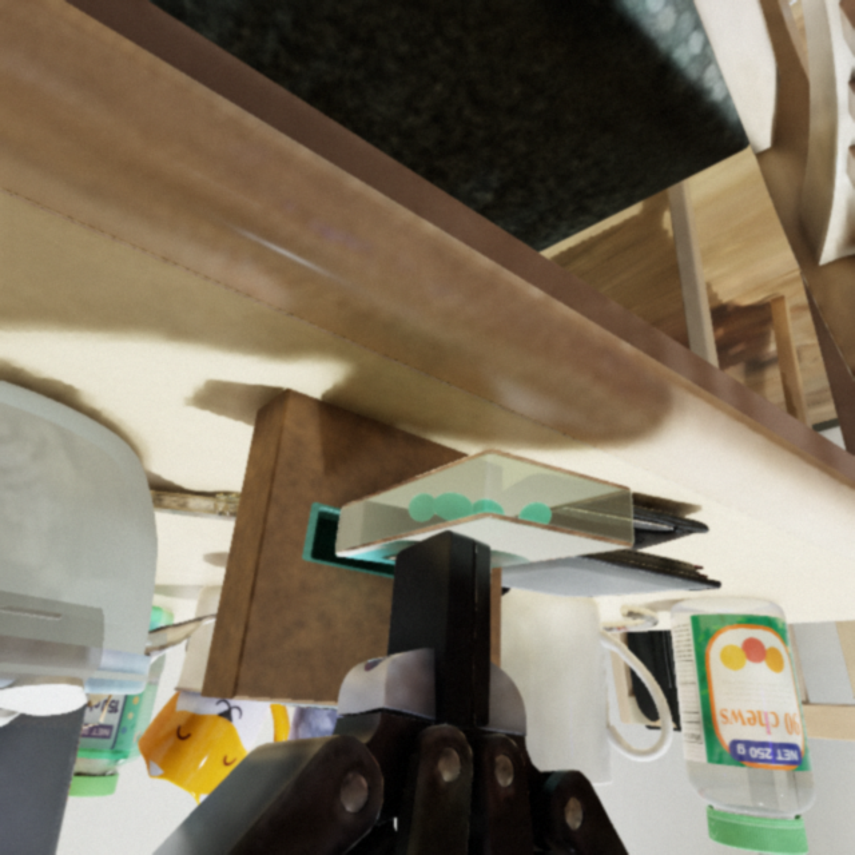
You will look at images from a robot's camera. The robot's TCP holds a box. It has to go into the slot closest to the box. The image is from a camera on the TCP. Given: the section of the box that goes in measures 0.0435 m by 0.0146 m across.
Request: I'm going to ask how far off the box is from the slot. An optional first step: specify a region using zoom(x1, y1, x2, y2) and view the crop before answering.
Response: zoom(330, 330, 800, 800)
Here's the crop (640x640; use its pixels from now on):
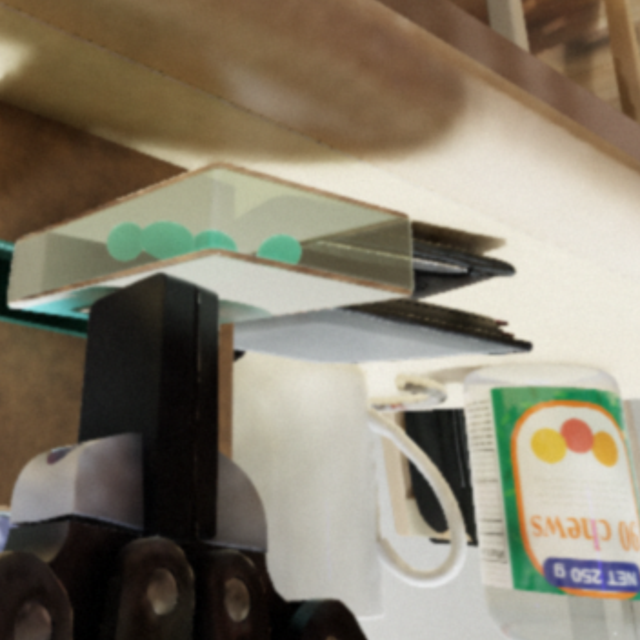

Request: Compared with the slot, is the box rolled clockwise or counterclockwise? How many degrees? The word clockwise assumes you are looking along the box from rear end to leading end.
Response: counterclockwise, 2°

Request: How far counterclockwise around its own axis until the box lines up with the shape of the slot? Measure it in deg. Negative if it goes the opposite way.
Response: -2

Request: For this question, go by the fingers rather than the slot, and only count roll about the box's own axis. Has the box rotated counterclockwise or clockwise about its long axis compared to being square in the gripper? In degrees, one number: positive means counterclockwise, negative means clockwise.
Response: +8

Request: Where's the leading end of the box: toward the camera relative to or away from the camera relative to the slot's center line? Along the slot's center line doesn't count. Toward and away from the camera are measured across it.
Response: away

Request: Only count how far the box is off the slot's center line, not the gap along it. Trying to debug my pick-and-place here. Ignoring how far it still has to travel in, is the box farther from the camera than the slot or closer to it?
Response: Farther

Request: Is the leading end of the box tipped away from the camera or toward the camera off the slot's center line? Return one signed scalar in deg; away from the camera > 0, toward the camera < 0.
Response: +6

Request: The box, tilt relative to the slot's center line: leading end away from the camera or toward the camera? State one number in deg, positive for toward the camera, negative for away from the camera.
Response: -6
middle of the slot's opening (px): (66, 294)
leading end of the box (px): (96, 287)
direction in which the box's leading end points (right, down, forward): [-0.54, 0.28, 0.79]
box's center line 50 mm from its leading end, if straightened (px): (261, 243)
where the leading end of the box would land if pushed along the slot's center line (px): (82, 290)
